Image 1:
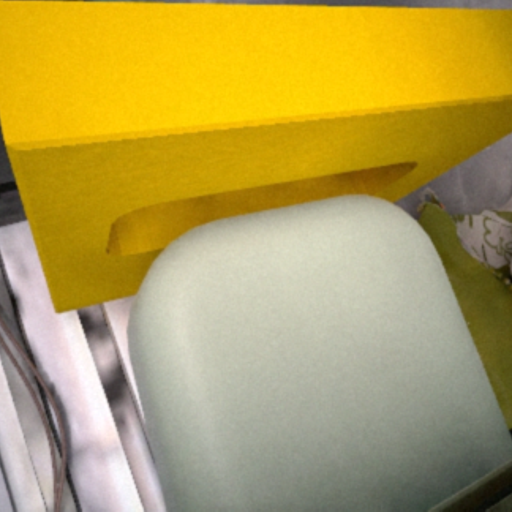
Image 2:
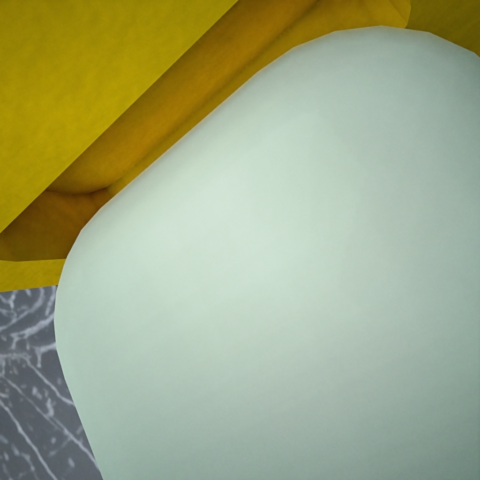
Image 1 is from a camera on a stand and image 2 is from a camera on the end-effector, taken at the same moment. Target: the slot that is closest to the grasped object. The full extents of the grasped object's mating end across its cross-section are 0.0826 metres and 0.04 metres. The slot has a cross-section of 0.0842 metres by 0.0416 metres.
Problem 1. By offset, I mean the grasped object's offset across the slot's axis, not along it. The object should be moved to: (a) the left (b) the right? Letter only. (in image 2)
a
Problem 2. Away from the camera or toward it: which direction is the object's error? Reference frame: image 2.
Away from the camera.
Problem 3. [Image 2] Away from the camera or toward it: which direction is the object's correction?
Toward the camera.
